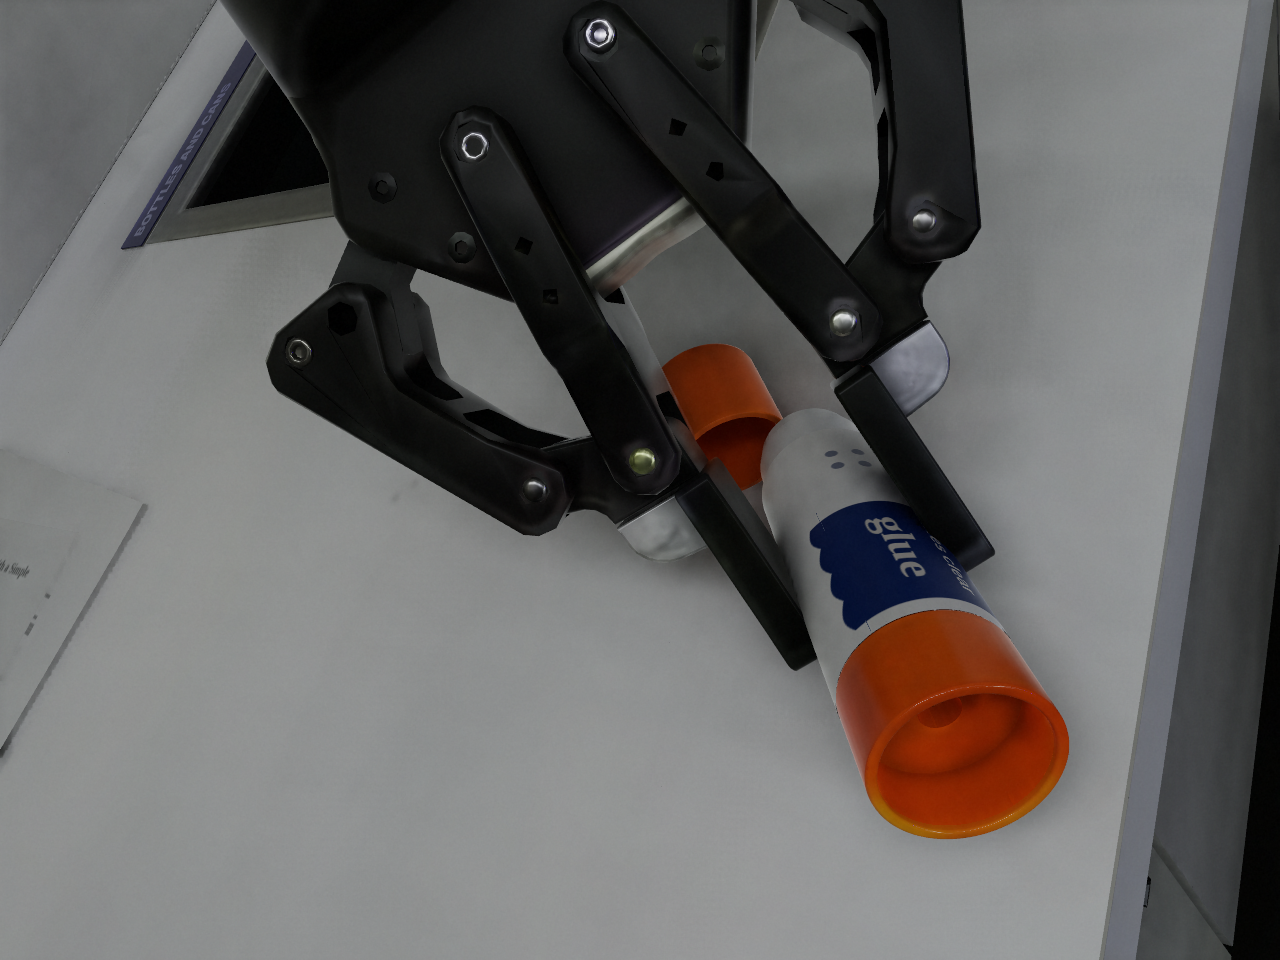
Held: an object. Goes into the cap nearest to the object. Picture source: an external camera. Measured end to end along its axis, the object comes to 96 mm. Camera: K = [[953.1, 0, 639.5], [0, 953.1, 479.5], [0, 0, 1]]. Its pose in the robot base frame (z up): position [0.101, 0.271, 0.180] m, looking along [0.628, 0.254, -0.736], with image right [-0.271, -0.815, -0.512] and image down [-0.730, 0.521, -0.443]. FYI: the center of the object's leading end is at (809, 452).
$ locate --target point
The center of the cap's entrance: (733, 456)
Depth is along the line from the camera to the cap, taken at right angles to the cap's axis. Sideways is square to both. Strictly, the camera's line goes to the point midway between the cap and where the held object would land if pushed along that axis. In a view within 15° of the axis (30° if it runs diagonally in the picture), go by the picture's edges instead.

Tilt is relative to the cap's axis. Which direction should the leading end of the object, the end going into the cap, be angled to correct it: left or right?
left
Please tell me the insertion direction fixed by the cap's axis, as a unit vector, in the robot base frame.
[1.00, 0.00, 0.00]
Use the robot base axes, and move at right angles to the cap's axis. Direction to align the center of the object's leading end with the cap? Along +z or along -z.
+z
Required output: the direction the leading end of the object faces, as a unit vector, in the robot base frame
[0.90, 0.04, -0.42]
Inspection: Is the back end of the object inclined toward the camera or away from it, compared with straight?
The back end is inclined 25° toward the camera.
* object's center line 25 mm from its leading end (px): (837, 507)
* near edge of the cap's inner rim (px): (716, 425)
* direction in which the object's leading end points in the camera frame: [-0.06, -0.45, 0.89]
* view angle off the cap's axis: 52 degrees
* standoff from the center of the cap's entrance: 6.9 mm
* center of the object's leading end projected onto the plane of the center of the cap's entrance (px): (797, 430)
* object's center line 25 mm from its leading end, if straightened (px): (856, 540)
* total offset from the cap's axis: 15.5 mm
